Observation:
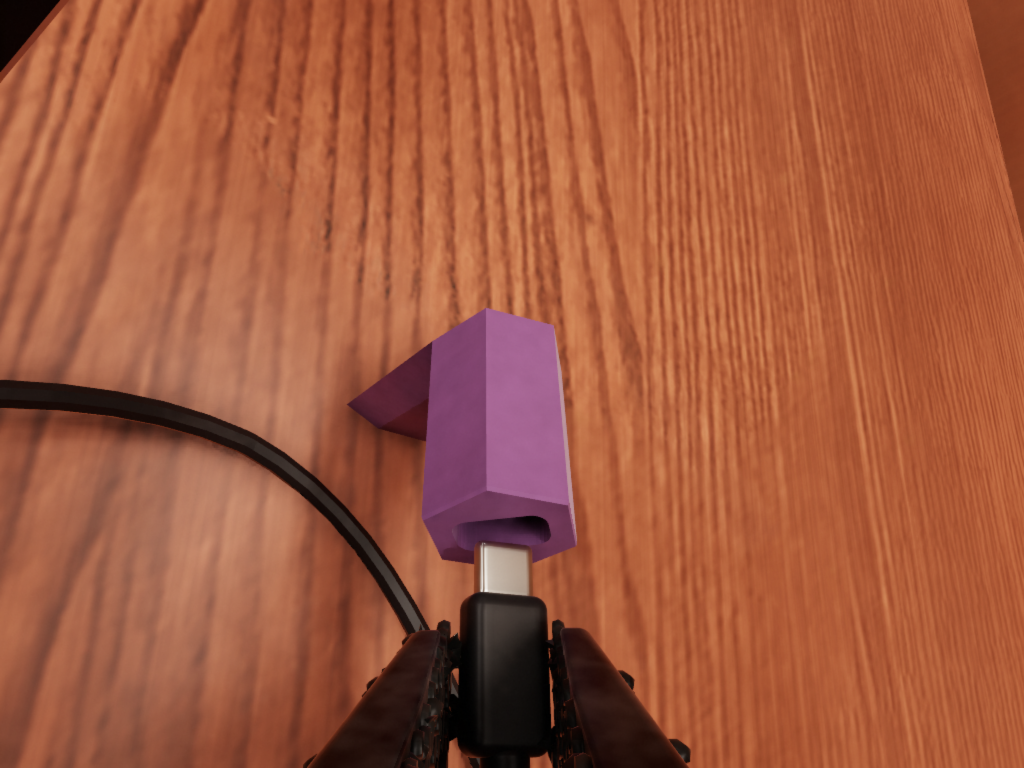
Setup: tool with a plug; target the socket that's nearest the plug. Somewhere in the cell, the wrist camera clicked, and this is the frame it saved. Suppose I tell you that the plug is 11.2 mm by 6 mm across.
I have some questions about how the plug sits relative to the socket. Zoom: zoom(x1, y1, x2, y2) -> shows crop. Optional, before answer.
zoom(290, 358, 700, 768)
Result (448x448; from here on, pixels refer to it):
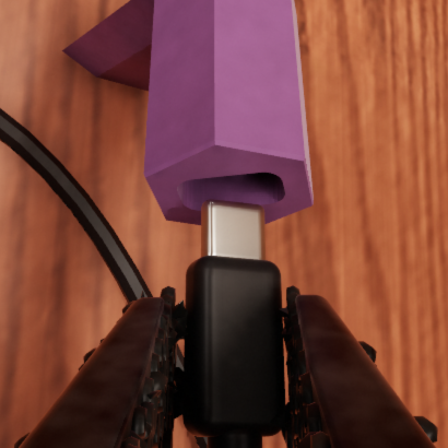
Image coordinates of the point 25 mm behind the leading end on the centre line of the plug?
(234, 426)
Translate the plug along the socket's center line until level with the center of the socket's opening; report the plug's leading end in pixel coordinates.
(233, 192)
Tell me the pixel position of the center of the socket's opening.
(231, 192)
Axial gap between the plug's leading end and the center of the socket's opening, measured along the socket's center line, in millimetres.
1 mm
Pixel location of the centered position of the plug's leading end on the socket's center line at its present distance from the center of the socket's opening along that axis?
(231, 202)
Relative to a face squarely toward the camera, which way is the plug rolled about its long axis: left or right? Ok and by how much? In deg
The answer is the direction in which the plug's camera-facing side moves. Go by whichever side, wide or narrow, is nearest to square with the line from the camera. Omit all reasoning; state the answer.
Right, 24.3°
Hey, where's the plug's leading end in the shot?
(233, 202)
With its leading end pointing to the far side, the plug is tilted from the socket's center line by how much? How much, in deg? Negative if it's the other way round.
-12.7
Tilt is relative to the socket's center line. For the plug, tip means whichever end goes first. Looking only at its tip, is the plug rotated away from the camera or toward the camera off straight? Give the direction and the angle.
Toward the camera, 12.7°
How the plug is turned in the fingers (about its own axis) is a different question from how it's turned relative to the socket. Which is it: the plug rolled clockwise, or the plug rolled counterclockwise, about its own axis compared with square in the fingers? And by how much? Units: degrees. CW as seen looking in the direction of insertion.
Clockwise, 24.9°
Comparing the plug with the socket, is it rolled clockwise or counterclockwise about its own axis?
Clockwise
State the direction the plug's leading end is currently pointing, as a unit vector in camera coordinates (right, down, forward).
[-0.01, -0.88, 0.47]
